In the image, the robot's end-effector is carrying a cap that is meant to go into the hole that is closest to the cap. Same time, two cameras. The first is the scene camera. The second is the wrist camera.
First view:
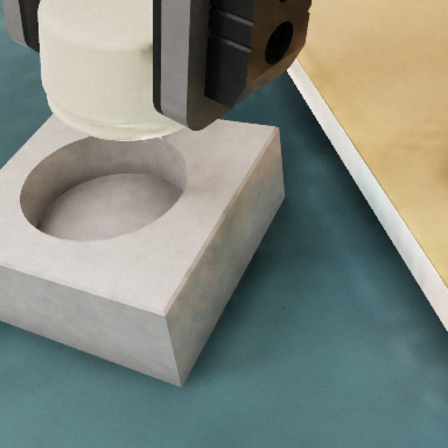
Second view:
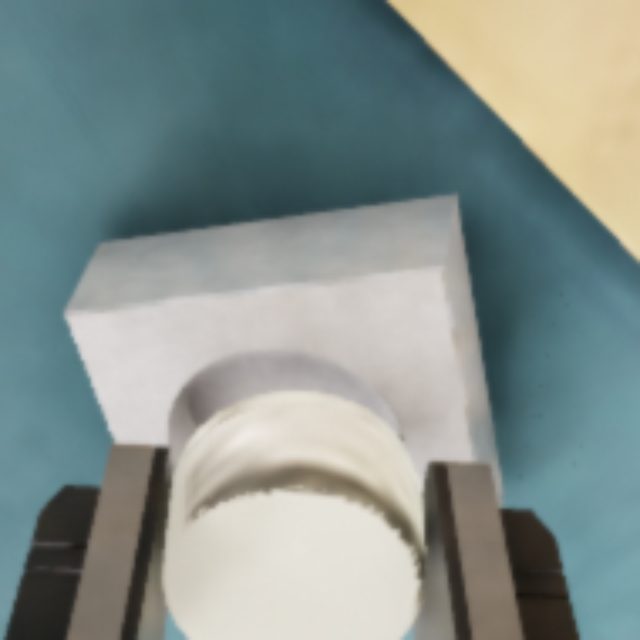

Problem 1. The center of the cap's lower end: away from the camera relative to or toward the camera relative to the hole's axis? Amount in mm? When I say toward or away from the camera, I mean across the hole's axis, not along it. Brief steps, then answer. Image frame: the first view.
The first view: leading end at (128, 91), hole at (101, 181)
The second view: leading end at (295, 491), hole at (284, 450)
Let g be the gap along the axis, d the offset away from the first view's camera, and s the offset to the right in the first view
s ≈ 8.9 mm
In the first view it looks 14.9 mm out along the axis: 0.8 g + 0.6 d - 0.02 s = 14.9
In the second view it looks 2.6 mm across the axis (right is positive): -0.88 d + 0.47 s = 2.6
Solving: g = 17.5 mm, d = 1.8 mm
Final answer: Away, 1.8 mm

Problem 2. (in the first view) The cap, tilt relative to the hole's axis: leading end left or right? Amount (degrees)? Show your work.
Leading end at (128, 91)
10 mm back along its center line: (127, 43)
If it were straight, that would be at (118, 43)
The difference has a component of 8.6 px right
At about 5.79 px/mm, that's 8.6 / 5.79 = 1.5 mm
Its back end leans asin(1.5 / 10) = 9° that way, so its leading end points left
Final answer: Left, 9°

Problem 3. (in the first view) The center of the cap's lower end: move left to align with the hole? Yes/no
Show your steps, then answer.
Leading end at (128, 91), hole at (101, 181)
Gap along the axis ≈ 17.5 mm
Pushed straight in, it lands at (145, 166)
Its miss has a component of 45.8 px right
Scale that way ≈ 5.14 px/mm
Offset = 45.8 / 5.14 = 8.9 mm
Final answer: Yes

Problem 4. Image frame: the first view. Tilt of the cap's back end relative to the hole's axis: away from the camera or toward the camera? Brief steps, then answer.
Leading end at (128, 91)
10 mm back along its center line: (127, 43)
If it were straight, that would be at (118, 43)
The difference has a component of 2.0 px toward the camera
At about 2.63 px/mm, that's 2.0 / 2.63 = 0.8 mm
Its back end leans asin(0.8 / 10) = 5° that way, so its leading end points away from the camera
Final answer: Toward
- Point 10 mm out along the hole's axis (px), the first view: (90, 141)
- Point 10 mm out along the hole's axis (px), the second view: (272, 497)
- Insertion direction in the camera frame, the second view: [0.18, -0.69, 0.71]
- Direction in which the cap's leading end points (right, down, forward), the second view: [0.02, -0.65, 0.76]
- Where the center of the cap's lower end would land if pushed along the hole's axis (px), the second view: (316, 407)
